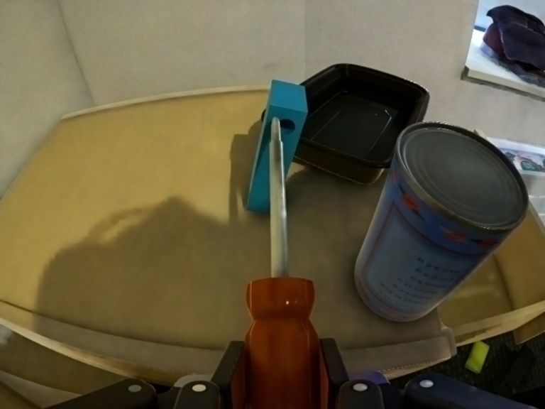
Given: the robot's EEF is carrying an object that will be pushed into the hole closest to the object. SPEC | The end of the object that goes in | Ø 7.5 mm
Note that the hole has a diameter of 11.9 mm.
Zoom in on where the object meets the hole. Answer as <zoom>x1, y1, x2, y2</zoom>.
<zoom>210, 70, 310, 170</zoom>
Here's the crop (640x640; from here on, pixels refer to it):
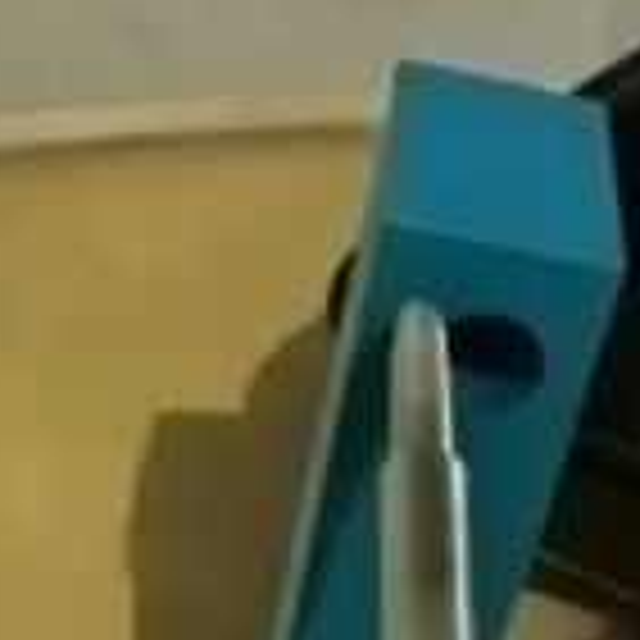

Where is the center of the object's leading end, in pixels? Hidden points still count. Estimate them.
x=416, y=301

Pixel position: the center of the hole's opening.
x=485, y=364

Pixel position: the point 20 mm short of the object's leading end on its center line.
x=422, y=456

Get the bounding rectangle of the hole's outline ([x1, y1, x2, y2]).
[426, 314, 544, 413]

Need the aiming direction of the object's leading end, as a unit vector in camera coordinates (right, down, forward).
[-0.02, -0.87, 0.49]

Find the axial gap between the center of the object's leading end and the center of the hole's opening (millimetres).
4 mm

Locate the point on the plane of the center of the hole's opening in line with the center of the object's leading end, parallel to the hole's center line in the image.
x=418, y=282

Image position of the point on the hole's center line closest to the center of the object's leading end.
x=485, y=385

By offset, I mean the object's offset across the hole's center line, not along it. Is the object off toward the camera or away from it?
toward

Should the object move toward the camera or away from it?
away

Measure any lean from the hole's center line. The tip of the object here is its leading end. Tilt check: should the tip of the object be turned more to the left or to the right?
right

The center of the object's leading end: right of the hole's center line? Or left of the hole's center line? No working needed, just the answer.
left

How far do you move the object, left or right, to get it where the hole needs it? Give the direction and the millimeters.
7 mm right

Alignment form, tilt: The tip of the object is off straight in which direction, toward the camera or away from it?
The tip is off straight by 12° toward the camera.

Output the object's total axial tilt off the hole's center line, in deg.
12°
